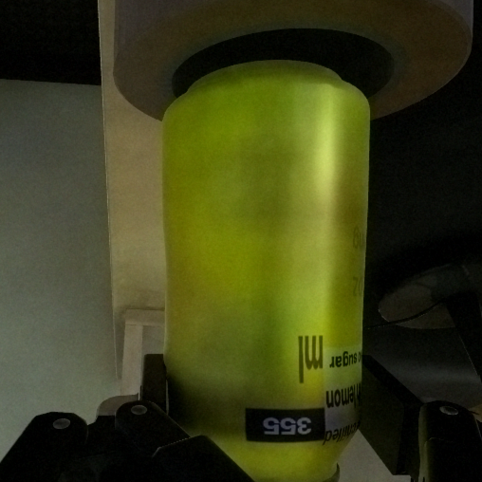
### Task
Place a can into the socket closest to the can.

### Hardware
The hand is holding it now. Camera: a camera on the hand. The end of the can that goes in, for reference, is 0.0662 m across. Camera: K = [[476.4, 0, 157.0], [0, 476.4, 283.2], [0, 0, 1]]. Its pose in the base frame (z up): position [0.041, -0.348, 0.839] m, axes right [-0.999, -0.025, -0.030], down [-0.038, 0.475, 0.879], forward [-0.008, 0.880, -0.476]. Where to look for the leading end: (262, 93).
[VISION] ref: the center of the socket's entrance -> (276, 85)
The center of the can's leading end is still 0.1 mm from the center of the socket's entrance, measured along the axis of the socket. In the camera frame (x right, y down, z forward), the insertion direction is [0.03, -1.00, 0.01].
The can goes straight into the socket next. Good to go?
Not yet. Shift the can 4.5 mm right and 5.5 mm towards the camera. Then slide it straight in.

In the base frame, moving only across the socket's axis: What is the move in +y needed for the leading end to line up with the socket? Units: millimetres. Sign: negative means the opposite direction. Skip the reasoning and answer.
-5.6

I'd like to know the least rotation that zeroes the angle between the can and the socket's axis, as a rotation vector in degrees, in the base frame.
[1, 0, 0]

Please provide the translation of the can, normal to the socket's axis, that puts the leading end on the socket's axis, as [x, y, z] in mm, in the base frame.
[-3.1, -5.6, 2.9]

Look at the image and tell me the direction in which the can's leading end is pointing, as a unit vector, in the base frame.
[0.02, -0.48, -0.88]

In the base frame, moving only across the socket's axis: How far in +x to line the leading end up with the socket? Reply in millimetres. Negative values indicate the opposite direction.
-3.1

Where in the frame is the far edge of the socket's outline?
(274, 122)

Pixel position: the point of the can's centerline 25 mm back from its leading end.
(260, 169)

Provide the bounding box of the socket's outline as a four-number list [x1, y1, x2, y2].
[171, 28, 394, 122]

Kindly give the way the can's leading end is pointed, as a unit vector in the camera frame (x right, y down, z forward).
[0.02, -1.00, -0.01]

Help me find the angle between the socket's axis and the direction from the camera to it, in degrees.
67.3

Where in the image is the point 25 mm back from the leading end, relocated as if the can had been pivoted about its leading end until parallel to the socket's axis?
(260, 169)

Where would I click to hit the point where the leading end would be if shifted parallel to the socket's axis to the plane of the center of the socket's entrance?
(262, 93)
